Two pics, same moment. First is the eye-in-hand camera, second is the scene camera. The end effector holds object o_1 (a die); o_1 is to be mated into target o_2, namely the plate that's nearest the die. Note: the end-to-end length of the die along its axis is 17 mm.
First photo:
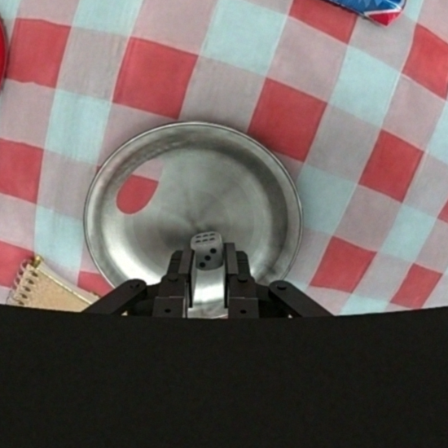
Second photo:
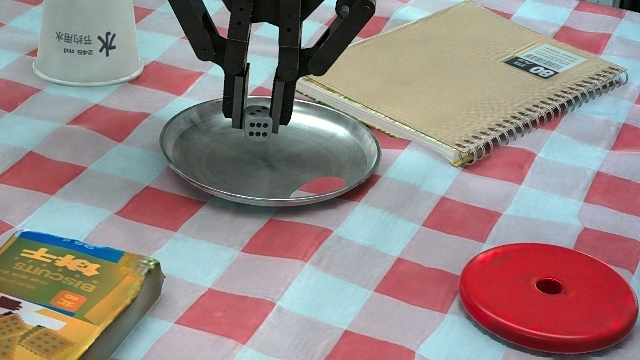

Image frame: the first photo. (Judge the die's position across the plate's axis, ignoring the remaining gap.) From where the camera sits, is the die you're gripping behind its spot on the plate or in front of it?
Behind

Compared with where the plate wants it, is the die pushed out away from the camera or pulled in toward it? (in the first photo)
Pushed out

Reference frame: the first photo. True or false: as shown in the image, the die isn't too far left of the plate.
True

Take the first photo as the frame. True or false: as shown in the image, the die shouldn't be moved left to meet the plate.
False

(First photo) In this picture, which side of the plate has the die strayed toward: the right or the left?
It has strayed toward the right.
